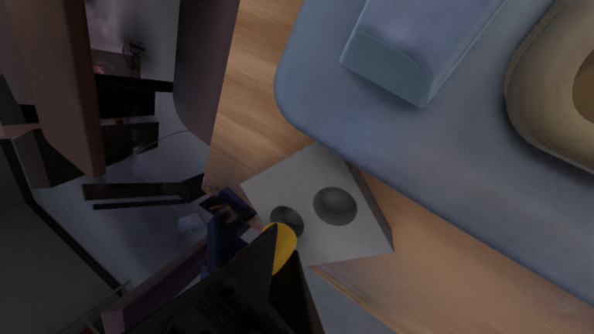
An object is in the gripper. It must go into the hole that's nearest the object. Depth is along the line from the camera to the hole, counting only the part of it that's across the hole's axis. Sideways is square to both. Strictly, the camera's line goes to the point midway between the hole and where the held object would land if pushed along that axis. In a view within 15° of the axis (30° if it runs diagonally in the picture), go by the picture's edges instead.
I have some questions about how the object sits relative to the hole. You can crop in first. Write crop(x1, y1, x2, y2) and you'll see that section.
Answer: crop(230, 180, 330, 280)
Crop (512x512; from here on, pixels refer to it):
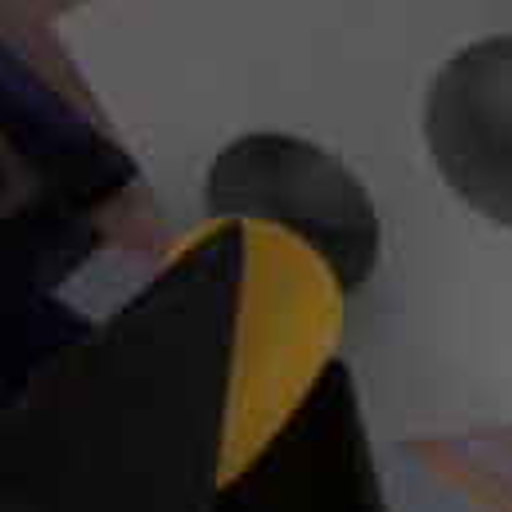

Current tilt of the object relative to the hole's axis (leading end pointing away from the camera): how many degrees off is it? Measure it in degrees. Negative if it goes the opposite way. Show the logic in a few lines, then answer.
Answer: Leading end at [253, 292]
10 mm back along its center line: [235, 334]
If it were straight, that would be at [225, 332]
The difference has a component of 4.0 px closer to the camera
At about 4.06 px/mm, that's 4.0 / 4.06 = 1.0 mm
Its tail end leans asin(1.0 / 10) = 6° that way, so its leading end points farther from the camera
So: 6

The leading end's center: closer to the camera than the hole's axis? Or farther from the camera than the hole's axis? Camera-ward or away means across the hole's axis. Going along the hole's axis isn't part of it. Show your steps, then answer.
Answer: Leading end at [253, 292], hole at [289, 218]
Gap along the axis ≈ 7.4 mm
Pushed straight in, it lands at [272, 266]
Its miss has a component of 48.4 px farther from the camera
Scale that way ≈ 4.04 px/mm
Offset = 48.4 / 4.04 = 12.0 mm
So: Farther

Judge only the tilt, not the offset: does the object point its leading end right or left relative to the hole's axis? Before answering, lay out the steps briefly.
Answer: Leading end at [253, 292]
10 mm back along its center line: [235, 334]
If it were straight, that would be at [225, 332]
The difference has a component of 9.2 px right
At about 6.05 px/mm, that's 9.2 / 6.05 = 1.5 mm
Its tail end leans asin(1.5 / 10) = 9° that way, so its leading end points left
So: Left

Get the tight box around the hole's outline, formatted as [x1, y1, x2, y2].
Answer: [205, 132, 378, 299]

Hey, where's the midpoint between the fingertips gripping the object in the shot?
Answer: [266, 319]

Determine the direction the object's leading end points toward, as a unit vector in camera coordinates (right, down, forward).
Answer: [0.21, -0.32, 0.93]

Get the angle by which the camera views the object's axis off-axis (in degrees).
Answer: 44
